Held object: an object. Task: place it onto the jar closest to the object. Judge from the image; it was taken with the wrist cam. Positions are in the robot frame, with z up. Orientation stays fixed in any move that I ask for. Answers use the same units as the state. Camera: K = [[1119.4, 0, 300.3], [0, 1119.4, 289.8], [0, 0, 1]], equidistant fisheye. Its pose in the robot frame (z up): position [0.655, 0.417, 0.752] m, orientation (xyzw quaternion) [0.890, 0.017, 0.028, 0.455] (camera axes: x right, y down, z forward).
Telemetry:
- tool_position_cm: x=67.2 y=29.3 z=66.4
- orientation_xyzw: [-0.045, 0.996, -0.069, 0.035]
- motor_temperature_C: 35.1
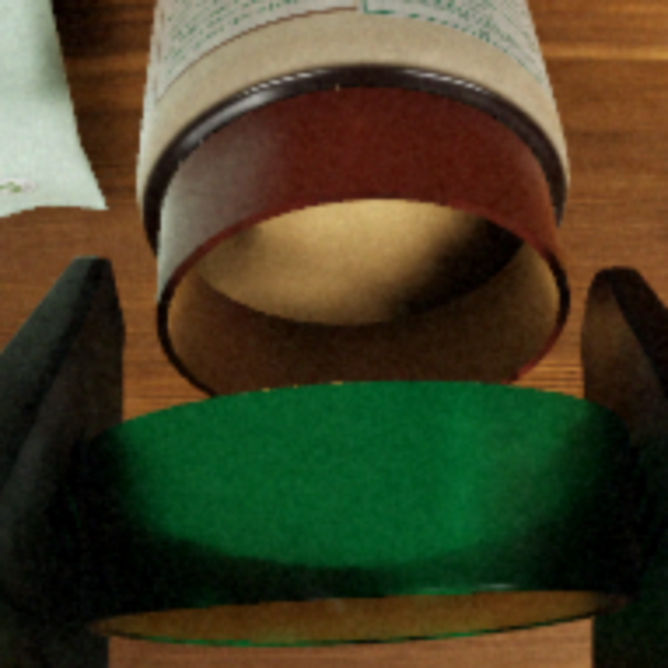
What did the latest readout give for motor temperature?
35.1 C
